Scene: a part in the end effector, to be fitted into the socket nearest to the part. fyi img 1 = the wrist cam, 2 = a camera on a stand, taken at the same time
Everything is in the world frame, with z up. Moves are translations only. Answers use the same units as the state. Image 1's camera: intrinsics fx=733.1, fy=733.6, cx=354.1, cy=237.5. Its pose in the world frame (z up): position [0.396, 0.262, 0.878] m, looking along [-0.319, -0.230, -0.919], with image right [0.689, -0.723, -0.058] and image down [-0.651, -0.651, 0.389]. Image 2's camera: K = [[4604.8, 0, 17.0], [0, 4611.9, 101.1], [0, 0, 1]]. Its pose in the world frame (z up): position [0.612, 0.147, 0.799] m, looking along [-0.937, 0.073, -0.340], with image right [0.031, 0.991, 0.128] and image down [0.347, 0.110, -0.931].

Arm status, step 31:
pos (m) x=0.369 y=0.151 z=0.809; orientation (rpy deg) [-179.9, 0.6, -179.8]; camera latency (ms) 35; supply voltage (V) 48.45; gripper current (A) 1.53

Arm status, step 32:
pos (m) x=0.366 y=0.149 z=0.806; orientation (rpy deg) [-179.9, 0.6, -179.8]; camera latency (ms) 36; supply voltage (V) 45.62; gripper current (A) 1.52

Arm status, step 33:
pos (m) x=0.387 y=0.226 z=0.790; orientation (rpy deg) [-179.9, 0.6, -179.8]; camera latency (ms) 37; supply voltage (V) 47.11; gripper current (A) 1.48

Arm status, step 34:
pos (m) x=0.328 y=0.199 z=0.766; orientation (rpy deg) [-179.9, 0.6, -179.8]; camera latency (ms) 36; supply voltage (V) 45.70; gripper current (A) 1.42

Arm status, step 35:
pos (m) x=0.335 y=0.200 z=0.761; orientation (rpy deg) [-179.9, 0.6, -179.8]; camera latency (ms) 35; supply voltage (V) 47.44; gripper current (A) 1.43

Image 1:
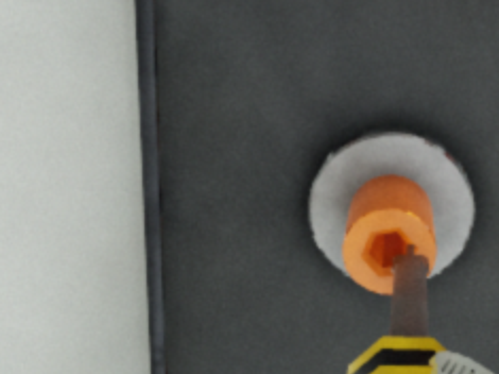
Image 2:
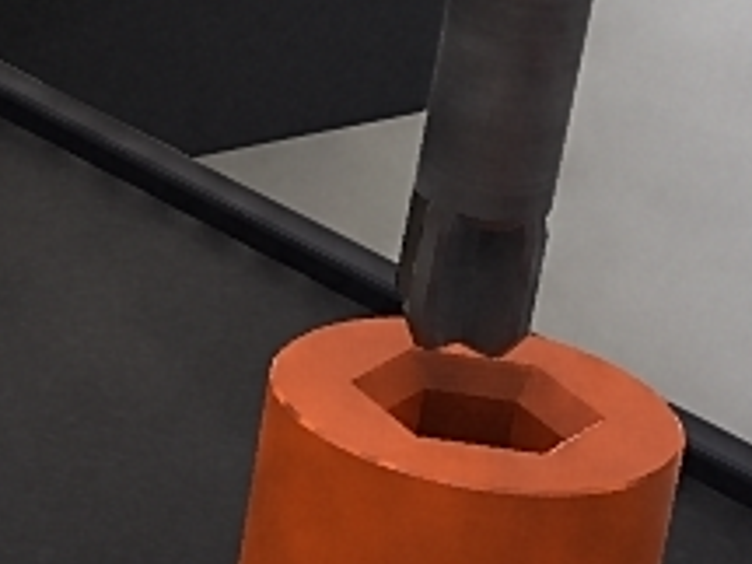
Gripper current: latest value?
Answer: 1.43 A

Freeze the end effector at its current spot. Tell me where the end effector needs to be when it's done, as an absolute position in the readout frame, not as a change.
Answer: x=0.335 y=0.200 z=0.761

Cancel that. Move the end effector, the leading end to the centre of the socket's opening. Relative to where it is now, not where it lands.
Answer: x=-0.006 y=0.003 z=-0.007
